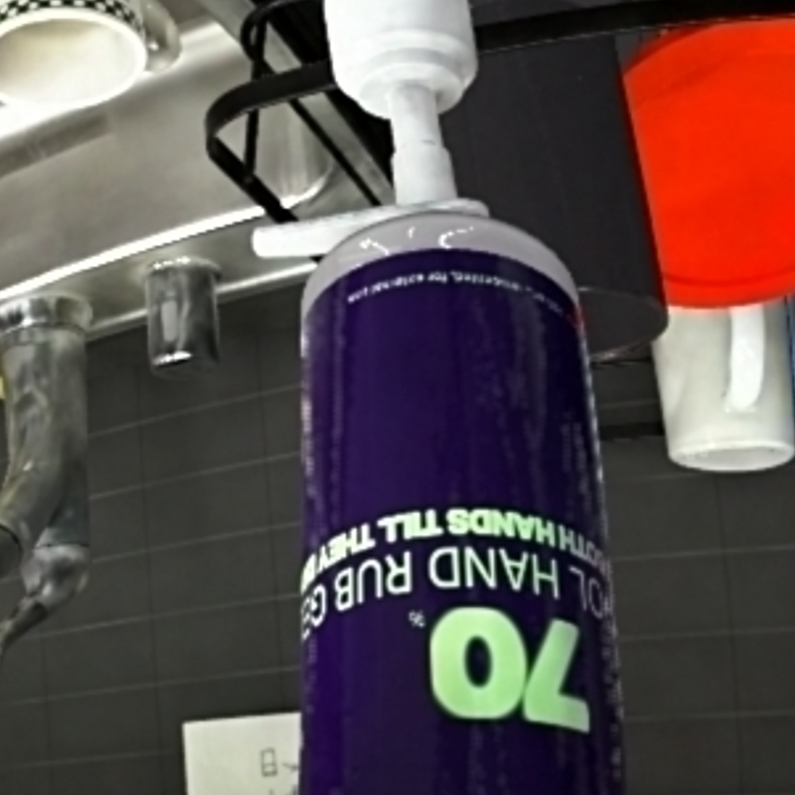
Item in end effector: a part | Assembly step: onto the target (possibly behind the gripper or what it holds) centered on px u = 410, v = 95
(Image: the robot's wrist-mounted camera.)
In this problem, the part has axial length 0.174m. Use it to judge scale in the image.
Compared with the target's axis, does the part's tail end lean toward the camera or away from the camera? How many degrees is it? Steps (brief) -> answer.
If it were straight, the part would be seen about 66° from end-on
It's seen about 49° from end-on
Its tail end leans 66 - 49 = 17° toward the camera, so its leading end points away from the camera
=> toward, 17°
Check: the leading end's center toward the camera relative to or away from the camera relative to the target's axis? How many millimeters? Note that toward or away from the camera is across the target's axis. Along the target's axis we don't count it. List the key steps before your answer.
Leading end at (438, 292), target at (410, 95)
Gap along the axis ≈ 42.6 mm
Pushed straight on, it lands at (411, 97)
Its miss has a component of 1.6 px away from the camera
Scale that way ≈ 2.82 px/mm
Offset = 1.6 / 2.82 = 0.6 mm
=> away, 0.6 mm
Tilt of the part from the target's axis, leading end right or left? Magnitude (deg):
right, 2°
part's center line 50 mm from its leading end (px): (454, 537)
